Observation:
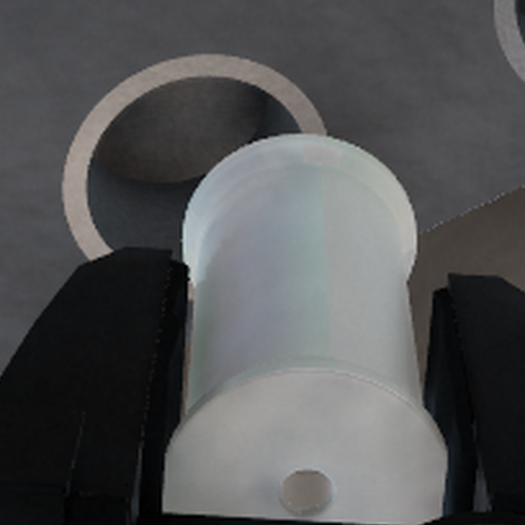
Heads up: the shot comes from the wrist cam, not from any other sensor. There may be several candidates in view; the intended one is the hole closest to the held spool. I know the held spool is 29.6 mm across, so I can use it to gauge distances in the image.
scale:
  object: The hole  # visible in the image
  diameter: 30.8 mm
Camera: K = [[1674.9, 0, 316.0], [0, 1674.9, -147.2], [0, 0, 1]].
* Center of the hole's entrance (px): [199, 179]
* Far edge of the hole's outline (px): [234, 271]
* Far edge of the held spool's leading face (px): [333, 331]
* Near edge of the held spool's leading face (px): [264, 137]
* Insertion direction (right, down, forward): [-0.22, -0.29, 0.93]
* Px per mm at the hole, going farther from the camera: 6.5
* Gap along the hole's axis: 18.7 mm
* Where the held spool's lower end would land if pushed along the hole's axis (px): [271, 168]

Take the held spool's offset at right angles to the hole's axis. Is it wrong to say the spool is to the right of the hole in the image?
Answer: No

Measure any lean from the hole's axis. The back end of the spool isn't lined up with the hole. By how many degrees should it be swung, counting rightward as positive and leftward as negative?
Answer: +11°

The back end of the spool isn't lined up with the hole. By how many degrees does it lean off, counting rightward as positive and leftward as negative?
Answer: -11°
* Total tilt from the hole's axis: 11 degrees
